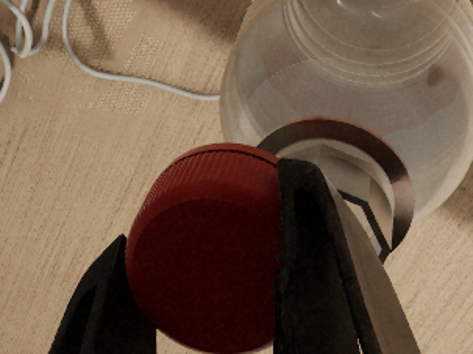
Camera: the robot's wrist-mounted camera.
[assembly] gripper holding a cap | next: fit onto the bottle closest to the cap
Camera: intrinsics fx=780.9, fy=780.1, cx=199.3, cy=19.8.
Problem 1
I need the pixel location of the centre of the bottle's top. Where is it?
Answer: (315, 243)

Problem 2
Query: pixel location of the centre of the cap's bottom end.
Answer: (232, 225)

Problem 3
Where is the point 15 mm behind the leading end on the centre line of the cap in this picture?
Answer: (216, 271)

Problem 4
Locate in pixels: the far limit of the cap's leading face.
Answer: (210, 299)

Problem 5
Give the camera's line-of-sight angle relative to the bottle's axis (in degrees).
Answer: 34.8 deg

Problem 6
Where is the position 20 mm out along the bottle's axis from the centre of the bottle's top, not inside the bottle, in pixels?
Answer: (298, 319)

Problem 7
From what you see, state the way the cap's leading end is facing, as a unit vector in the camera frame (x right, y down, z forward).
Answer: [0.21, -0.22, 0.95]

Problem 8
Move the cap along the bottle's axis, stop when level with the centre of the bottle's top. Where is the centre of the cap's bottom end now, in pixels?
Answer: (238, 212)

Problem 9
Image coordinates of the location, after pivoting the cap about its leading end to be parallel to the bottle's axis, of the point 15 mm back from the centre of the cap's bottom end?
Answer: (210, 278)

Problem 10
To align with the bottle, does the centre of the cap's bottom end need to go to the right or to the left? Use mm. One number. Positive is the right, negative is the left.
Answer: +14.5

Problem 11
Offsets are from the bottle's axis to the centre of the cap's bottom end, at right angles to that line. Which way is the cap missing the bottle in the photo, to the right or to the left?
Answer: It's missing it to the left.

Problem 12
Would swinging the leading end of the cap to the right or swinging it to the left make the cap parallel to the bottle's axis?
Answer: right

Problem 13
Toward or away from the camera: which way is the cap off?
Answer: Toward the camera

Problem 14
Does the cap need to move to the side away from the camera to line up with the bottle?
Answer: Yes

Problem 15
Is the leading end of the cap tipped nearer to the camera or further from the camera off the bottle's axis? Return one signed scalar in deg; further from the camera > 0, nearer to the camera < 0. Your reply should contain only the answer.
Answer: +6.2
